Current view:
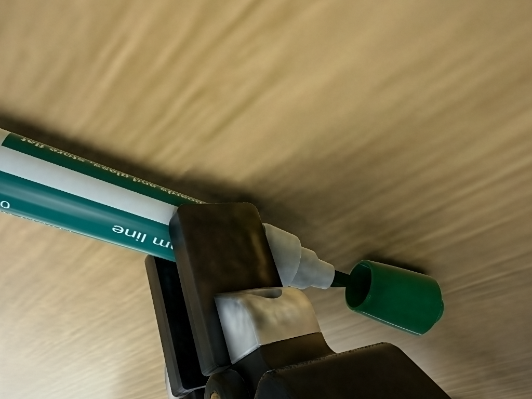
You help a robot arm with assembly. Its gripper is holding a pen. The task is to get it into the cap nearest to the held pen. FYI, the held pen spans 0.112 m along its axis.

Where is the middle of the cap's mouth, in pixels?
(358, 284)
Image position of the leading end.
(347, 282)
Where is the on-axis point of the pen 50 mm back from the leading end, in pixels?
(183, 228)
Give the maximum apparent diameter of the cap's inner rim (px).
46 px
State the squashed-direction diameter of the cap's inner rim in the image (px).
23 px
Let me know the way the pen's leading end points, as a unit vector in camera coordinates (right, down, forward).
[0.89, 0.33, 0.32]
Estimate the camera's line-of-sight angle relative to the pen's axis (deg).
60°
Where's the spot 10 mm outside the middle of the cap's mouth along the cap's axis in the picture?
(329, 275)
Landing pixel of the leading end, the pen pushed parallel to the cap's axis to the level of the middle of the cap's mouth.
(362, 287)
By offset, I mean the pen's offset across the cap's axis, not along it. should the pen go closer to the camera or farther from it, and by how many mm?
farther from the camera, 3 mm
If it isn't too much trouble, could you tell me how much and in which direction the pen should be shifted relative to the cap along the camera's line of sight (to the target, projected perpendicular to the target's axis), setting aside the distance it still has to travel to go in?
3 mm away from the camera
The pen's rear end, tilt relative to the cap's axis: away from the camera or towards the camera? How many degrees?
Towards, 2°
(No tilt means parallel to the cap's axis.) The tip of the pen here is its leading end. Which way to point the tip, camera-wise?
Toward the camera.
